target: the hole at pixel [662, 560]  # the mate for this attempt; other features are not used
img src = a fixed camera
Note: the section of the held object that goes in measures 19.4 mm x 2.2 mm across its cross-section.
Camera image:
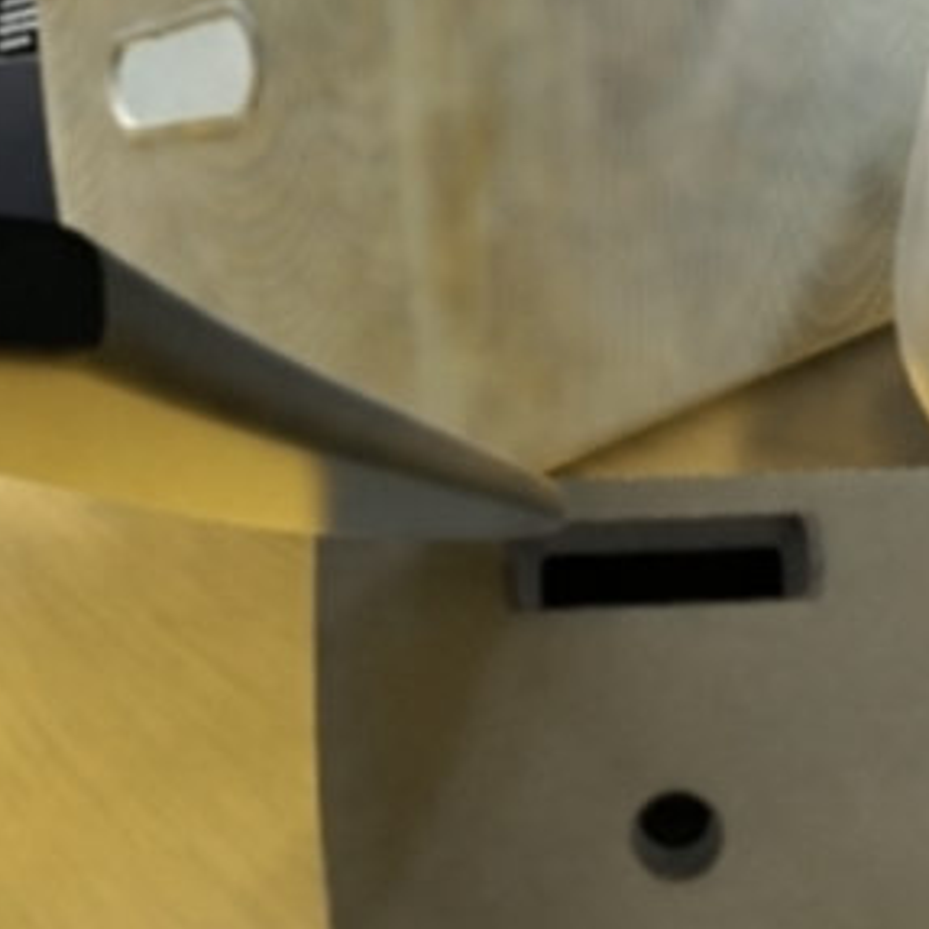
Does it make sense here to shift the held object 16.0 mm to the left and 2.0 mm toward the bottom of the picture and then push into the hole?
Not yet. That move goes the wrong way. Swing the held object's rear end 7 degrees toward the top of the picture, pivoting on its leading end. Move the held object 16.0 mm to the right and 2.0 mm toward the bottom of the picture. Then guide it straight in.
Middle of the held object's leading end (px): x=469, y=527
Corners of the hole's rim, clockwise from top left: x=515, y=522, x=806, y=512, x=812, y=597, x=517, y=608
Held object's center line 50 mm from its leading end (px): x=209, y=452
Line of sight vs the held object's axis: 11 degrees

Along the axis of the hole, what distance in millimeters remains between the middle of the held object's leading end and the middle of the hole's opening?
Can't tell exactly from nearly end-on: probably 0 to 6 mm. A look from the side would help.
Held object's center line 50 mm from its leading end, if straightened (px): x=236, y=282
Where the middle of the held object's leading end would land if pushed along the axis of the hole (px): x=472, y=529
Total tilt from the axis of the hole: 7 degrees
